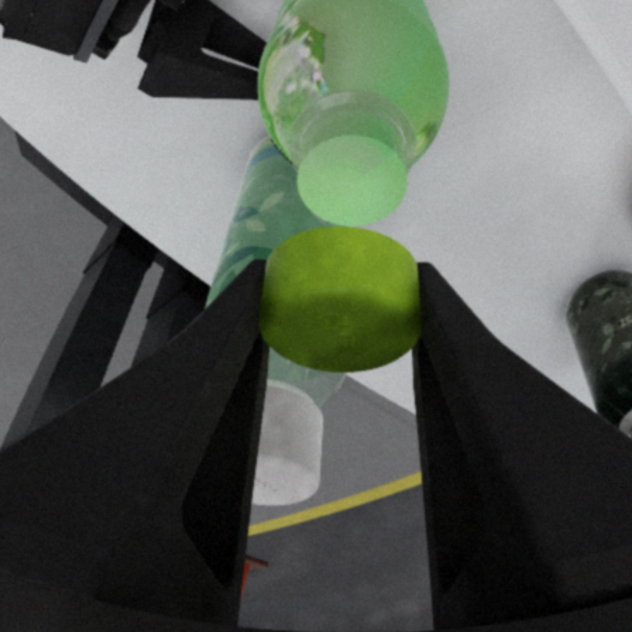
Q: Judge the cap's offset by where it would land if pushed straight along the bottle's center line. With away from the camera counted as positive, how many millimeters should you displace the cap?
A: -4 mm

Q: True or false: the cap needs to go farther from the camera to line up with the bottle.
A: False

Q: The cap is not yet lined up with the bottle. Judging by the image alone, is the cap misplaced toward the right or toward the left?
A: Toward the left

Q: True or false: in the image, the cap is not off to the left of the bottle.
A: False

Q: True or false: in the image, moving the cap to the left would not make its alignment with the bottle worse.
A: False

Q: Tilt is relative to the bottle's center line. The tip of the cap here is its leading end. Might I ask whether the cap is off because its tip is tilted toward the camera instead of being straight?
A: Yes

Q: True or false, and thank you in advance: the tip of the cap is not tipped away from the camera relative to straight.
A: True

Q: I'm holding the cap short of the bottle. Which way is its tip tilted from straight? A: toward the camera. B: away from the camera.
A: A
